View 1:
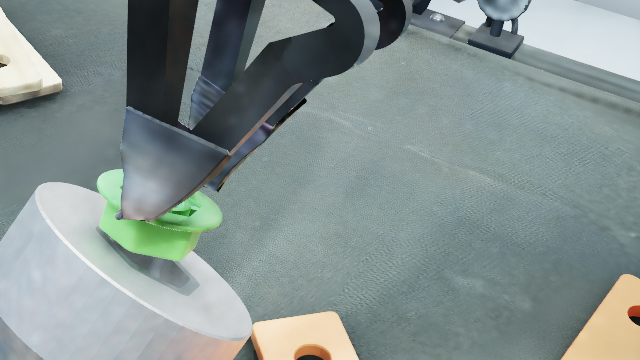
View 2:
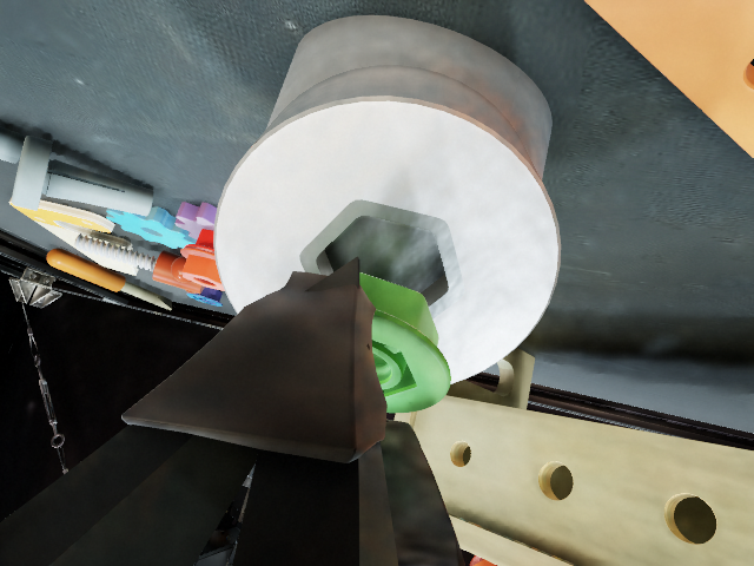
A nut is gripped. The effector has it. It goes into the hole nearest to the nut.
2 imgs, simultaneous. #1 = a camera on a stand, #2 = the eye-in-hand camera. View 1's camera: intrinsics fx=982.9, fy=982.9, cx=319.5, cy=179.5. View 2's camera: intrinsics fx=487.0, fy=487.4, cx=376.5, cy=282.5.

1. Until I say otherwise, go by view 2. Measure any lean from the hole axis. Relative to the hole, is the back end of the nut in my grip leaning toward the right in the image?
No
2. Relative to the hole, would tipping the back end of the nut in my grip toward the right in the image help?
Yes
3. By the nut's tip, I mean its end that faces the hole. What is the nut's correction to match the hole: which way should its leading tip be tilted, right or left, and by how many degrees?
Left, 9 degrees
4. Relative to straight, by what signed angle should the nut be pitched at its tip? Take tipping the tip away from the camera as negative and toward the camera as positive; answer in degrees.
-15°
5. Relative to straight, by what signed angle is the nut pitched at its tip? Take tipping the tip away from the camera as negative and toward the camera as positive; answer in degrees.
+15°
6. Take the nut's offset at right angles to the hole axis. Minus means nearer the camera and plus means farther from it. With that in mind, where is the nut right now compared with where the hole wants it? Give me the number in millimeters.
+6.4 mm
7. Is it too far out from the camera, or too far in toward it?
Too far out from the camera, 6.4 mm.
